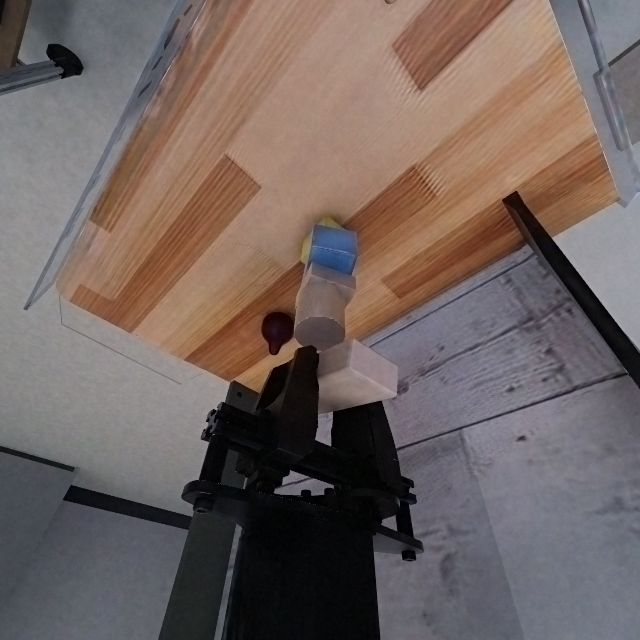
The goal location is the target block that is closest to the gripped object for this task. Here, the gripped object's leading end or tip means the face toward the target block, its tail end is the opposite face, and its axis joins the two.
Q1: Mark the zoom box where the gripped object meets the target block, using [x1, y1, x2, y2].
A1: [240, 240, 450, 450]
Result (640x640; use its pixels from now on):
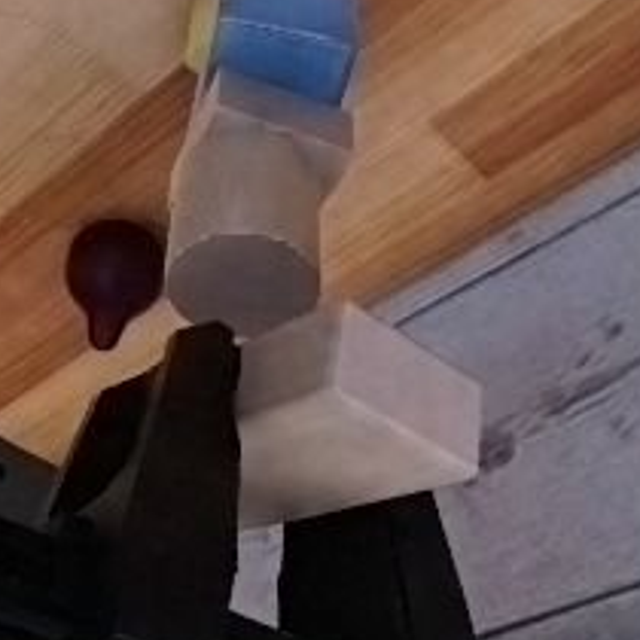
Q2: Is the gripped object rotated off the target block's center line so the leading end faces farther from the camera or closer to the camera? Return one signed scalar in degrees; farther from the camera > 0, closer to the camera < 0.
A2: -11
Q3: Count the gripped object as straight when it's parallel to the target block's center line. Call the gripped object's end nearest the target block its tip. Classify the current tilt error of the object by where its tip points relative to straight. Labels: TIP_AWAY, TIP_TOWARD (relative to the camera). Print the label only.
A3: TIP_TOWARD
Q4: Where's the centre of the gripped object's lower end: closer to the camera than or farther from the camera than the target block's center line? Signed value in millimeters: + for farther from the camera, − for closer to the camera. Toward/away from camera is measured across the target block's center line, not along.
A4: -5.8
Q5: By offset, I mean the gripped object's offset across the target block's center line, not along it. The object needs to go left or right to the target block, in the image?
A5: Left
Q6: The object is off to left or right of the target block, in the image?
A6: Right
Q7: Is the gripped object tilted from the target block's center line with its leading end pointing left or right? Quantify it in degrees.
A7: 8° right
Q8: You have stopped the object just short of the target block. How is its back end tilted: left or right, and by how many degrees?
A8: Left, 8°
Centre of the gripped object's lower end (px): [276, 391]
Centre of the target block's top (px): [242, 289]
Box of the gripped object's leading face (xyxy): [101, 289, 487, 462]
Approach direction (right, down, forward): [0.04, -0.70, 0.71]
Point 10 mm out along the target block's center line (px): [239, 330]
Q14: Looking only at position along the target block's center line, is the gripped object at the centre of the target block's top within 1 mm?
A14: No
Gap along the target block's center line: 27.5 mm
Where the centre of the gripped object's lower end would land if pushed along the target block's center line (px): [278, 268]
